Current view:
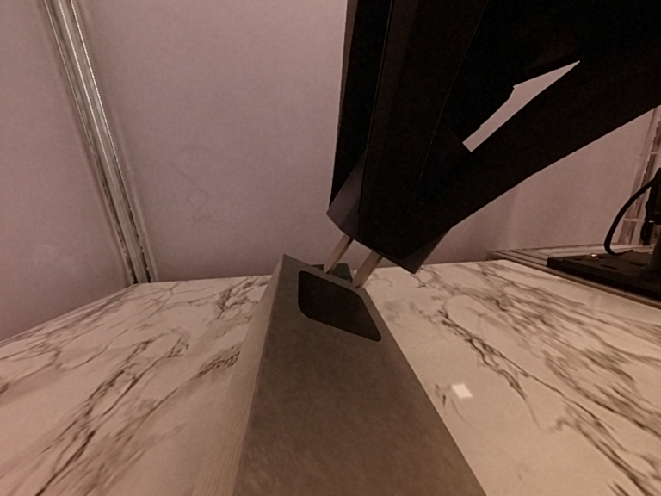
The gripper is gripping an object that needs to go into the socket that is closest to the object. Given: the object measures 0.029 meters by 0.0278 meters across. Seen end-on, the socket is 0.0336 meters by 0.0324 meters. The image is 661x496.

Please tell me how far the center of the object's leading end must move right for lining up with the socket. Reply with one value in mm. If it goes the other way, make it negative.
3.1
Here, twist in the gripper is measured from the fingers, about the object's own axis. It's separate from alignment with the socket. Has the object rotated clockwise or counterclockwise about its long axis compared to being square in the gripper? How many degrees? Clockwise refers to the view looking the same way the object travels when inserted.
1° counterclockwise
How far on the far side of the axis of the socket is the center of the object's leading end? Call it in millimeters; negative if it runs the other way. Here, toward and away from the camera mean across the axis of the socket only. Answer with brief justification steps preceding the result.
Leading end at (340, 279), socket at (336, 301)
Gap along the axis ≈ 11.6 mm
Pushed straight in, it lands at (324, 304)
Its miss has a component of 9.0 px to the near side
Scale that way ≈ 1.2 px/mm
Offset = 9.0 / 1.2 = 7.5 mm
Final answer: -7.5
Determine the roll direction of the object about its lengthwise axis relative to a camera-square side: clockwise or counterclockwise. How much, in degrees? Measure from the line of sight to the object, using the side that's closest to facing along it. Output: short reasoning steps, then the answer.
Across its leading end, its midline runs from (323, 270) to (356, 286)
Square to the camera, that would run from (324, 267) to (357, 291)
So it's rolled about 28° counterclockwise
Final answer: 28° counterclockwise
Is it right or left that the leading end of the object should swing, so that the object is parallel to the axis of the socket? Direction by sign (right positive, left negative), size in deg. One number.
3
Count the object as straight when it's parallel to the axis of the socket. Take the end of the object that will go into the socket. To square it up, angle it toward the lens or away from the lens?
Away from the lens
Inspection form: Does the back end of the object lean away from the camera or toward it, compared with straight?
The back end leans 2° away from the camera.
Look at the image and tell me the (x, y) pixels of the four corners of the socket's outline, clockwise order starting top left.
(298, 268), (359, 293), (385, 345), (298, 314)
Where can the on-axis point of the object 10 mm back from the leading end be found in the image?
(356, 256)
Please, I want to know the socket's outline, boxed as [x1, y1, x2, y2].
[298, 268, 385, 345]
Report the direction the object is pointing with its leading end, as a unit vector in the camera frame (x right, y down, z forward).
[-0.53, 0.82, 0.20]
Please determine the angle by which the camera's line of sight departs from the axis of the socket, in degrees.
64
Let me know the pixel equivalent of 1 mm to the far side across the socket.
1.1
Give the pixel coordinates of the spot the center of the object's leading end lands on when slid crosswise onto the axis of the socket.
(351, 278)
